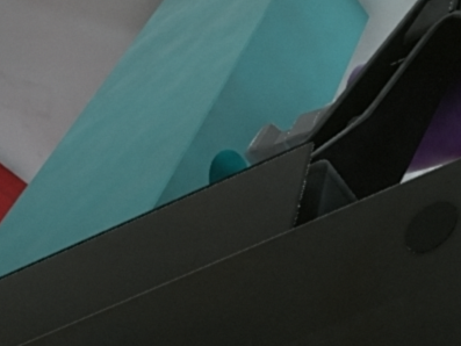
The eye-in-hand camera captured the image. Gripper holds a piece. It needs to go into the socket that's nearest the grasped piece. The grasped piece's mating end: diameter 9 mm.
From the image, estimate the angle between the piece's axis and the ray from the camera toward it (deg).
51°
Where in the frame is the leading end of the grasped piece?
(252, 155)
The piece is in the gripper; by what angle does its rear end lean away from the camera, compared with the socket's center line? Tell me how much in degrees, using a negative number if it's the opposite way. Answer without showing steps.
0
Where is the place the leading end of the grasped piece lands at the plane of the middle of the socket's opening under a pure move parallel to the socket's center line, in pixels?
(200, 170)
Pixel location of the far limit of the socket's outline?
(250, 175)
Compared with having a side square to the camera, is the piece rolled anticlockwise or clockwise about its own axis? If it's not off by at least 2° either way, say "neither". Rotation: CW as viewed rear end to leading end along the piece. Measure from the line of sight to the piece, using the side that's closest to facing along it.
Anticlockwise
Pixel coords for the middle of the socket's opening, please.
(230, 180)
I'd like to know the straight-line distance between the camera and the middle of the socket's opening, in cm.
19.2 cm
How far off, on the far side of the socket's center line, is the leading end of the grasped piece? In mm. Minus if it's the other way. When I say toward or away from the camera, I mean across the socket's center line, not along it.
-6.7
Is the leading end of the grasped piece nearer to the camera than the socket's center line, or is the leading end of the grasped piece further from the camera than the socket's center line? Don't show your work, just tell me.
Nearer
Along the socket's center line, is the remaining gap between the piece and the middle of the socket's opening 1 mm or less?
No
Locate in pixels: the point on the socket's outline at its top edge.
(224, 149)
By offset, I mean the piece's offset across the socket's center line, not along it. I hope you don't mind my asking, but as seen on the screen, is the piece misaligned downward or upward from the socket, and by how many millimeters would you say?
Upward, 3.0 mm
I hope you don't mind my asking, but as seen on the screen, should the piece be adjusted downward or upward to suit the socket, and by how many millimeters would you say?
Downward, 3.0 mm
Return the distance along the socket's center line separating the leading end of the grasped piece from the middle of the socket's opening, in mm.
11.1 mm
